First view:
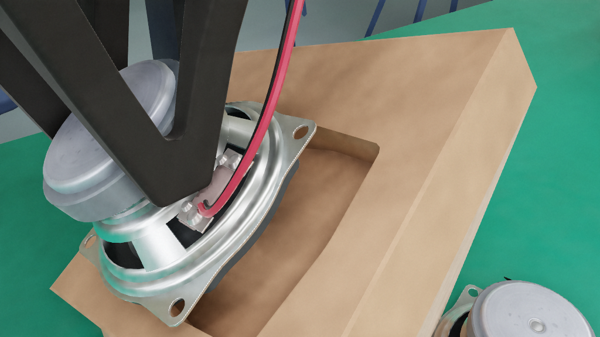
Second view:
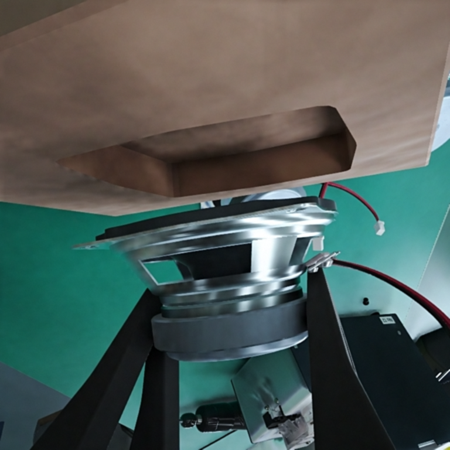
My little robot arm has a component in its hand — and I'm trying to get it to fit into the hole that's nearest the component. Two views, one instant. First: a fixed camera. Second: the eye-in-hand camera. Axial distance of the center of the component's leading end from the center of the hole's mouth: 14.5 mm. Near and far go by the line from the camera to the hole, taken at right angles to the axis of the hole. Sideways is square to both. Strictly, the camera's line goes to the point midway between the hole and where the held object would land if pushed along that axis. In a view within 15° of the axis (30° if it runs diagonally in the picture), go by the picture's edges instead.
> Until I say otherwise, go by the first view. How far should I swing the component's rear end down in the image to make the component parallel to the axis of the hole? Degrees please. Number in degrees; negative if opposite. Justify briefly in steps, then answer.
Leading end at (194, 197)
10 mm back along its center line: (171, 177)
If it were straight, that would be at (171, 176)
The difference has a component of 0.7 px down in the image
At about 3.68 px/mm, that's 0.7 / 3.68 = 0.2 mm
Its rear end leans asin(0.2 / 10) = 1° that way, so its leading end points up in the image
So: -1
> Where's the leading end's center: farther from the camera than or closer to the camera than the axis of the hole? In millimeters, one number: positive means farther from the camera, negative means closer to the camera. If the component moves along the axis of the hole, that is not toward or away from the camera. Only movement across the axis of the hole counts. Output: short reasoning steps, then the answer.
The first view: leading end at (194, 197), hole at (246, 213)
The second view: leading end at (220, 221), hole at (225, 166)
Let g be the gap along the axis, d the offset away from the first view's camera, and s the offset downward in the first view
s ≈ 6.8 mm
In the first view it looks 13.9 mm out along the axis: 0.82 g + 0.58 d - 0.01 s = 13.9
In the second view it looks -3.0 mm across the axis (right is positive): -0.99 d + 0.11 s = -3.0
Solving: g = 14.4 mm, d = 3.8 mm
So: 3.8
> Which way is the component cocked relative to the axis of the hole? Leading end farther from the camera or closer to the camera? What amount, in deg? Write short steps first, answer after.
Leading end at (194, 197)
10 mm back along its center line: (171, 177)
If it were straight, that would be at (171, 176)
The difference has a component of 0.9 px closer to the camera
At about 1.66 px/mm, that's 0.9 / 1.66 = 0.5 mm
Its rear end leans asin(0.5 / 10) = 3° that way, so its leading end points farther from the camera
So: Farther, 3°
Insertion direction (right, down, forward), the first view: [0.54, 0.61, 0.58]
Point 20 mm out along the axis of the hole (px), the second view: (232, 237)
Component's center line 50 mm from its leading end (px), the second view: (245, 395)
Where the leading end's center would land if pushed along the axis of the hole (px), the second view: (216, 173)
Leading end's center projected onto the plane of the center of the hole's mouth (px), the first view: (225, 225)
